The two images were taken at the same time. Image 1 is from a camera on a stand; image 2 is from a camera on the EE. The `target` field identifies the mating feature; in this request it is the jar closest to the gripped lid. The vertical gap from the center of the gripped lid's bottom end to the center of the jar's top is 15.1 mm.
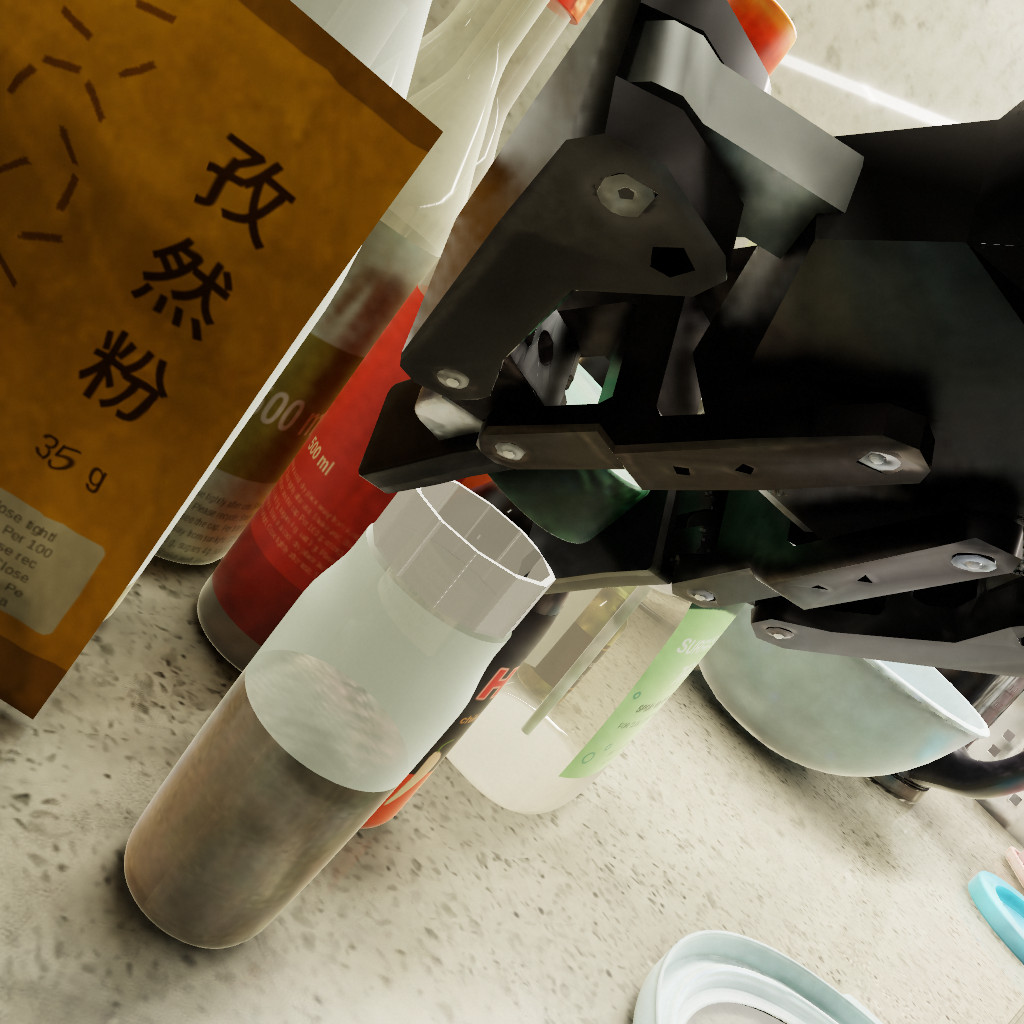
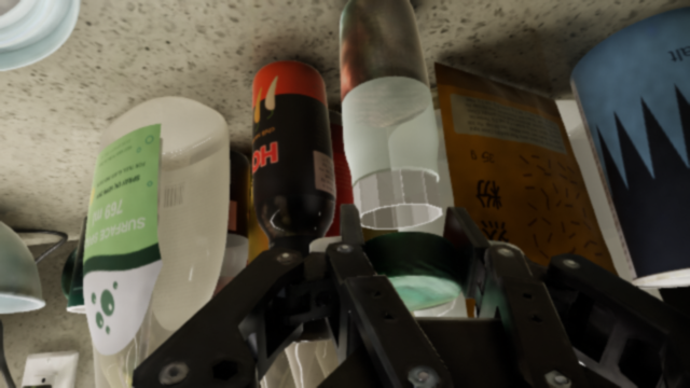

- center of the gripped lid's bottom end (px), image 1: (522, 460)
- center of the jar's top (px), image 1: (485, 526)
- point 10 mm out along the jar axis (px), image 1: (515, 488)
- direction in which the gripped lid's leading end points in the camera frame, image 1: [-0.71, 0.59, 0.38]
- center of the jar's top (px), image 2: (399, 217)
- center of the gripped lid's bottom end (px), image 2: (404, 254)
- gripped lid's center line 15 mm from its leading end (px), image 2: (407, 290)
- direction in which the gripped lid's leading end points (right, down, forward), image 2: [-0.01, -0.83, 0.56]
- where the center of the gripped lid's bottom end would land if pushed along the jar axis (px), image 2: (399, 219)
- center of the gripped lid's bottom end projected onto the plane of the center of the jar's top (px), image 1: (477, 517)
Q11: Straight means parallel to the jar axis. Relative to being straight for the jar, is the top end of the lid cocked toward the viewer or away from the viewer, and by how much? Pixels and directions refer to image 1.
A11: Toward the viewer, 9.4°
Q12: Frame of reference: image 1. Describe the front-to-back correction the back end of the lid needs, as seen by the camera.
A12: Leaning away from the camera
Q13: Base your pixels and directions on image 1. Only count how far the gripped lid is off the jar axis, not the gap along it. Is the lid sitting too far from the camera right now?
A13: Yes
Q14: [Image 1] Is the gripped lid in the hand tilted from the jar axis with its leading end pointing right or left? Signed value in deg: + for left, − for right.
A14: 10.8
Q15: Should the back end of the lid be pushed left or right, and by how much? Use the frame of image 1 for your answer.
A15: Left, 10.8°
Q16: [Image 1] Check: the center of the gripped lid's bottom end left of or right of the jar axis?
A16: left
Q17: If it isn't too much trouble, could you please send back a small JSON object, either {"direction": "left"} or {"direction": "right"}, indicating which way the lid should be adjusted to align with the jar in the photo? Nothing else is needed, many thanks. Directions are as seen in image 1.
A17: {"direction": "right"}
